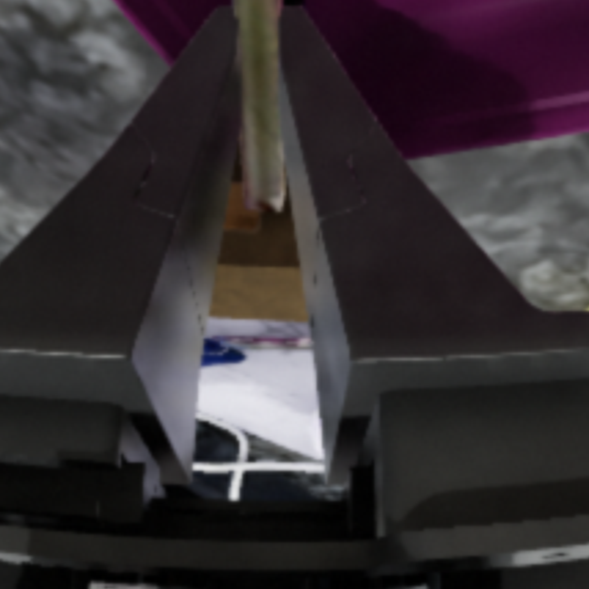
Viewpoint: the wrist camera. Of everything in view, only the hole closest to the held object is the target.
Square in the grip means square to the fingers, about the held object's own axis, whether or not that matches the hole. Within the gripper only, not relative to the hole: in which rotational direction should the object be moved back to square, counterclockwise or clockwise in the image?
Counterclockwise
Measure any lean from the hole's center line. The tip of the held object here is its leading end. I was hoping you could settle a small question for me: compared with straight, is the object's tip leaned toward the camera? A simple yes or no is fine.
Yes
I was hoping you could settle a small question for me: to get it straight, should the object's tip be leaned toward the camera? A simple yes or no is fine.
No
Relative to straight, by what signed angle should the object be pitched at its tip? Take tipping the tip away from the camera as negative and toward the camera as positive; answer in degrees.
-10°
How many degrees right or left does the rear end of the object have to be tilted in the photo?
2° left.
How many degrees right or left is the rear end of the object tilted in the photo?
2° right.
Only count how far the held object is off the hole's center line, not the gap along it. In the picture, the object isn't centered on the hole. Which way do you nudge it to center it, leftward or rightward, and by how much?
Leftward, 7.3 mm
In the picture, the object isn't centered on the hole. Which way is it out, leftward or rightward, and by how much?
Rightward, 7.3 mm
